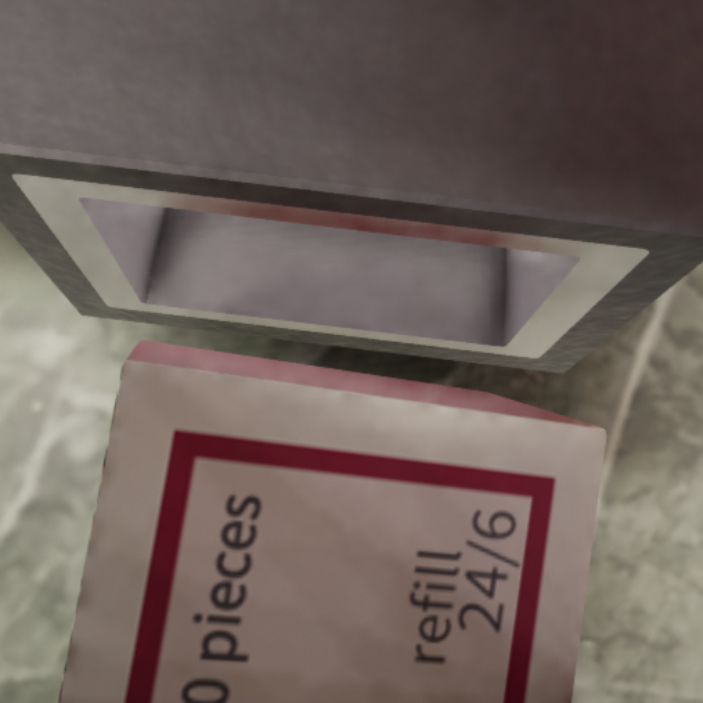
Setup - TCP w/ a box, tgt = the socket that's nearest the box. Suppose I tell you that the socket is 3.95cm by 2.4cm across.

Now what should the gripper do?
Swing the box's tail end 3 deg right and 19 deg toward the camera, pivoting on its leading end. Turn it 13 deg counterclockwise, as seen from its tail end. Move the box 3.2 mm left and 1.7 mm toward the camera. Then slide it straight in.
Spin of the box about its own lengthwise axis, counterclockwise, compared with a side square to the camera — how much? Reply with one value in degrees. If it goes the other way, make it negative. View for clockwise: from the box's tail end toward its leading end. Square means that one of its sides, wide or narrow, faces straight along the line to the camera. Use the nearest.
-15
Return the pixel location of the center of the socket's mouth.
[325, 284]
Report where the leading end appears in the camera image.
[349, 379]
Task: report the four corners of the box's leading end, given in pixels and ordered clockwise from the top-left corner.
[138, 338], [490, 392], [610, 429], [122, 358]
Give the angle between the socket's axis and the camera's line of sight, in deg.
68 deg
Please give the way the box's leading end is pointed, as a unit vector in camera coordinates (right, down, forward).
[0.16, -0.98, 0.08]
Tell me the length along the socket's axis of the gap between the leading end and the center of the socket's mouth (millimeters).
8.2 mm
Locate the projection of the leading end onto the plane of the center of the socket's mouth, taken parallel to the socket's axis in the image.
[358, 294]
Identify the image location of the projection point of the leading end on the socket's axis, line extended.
[314, 370]
